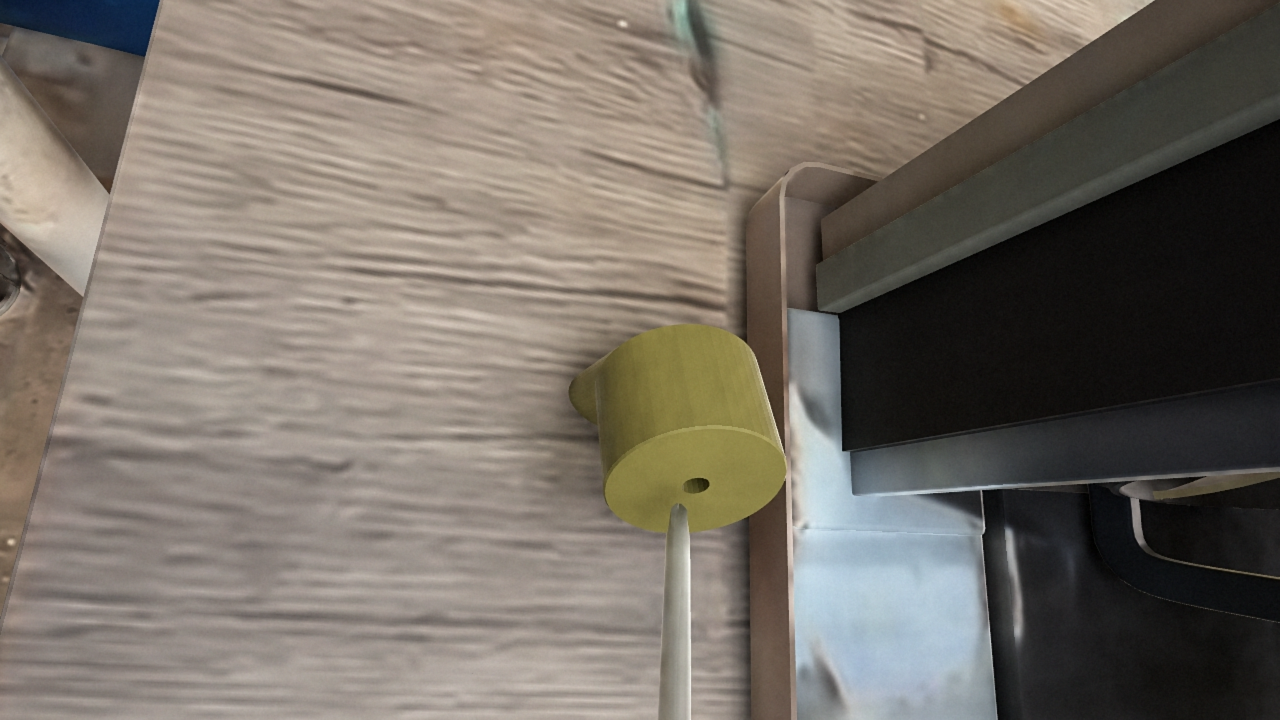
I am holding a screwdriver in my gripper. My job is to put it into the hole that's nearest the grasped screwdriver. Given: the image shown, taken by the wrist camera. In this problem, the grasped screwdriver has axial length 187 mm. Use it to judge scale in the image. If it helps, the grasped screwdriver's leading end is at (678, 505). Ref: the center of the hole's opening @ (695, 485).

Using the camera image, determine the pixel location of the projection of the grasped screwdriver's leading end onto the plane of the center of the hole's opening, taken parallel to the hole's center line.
(676, 492)

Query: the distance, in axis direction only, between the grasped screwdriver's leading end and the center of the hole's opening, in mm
3 mm

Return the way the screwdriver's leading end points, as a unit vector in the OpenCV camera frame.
[0.06, -0.38, 0.92]

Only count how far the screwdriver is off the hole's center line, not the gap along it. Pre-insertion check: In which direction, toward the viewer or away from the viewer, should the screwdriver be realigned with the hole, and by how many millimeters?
Toward the viewer, 1 mm

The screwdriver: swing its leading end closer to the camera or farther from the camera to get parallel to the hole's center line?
Closer

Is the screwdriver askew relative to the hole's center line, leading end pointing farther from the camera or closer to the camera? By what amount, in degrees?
Farther, 25.4 deg

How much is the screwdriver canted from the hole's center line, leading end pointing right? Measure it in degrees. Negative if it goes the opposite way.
5.4

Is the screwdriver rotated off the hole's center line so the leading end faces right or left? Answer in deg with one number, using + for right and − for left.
5.4

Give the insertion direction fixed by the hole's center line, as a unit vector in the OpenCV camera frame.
[-0.10, -0.72, 0.68]

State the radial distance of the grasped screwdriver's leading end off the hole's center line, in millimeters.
5 mm
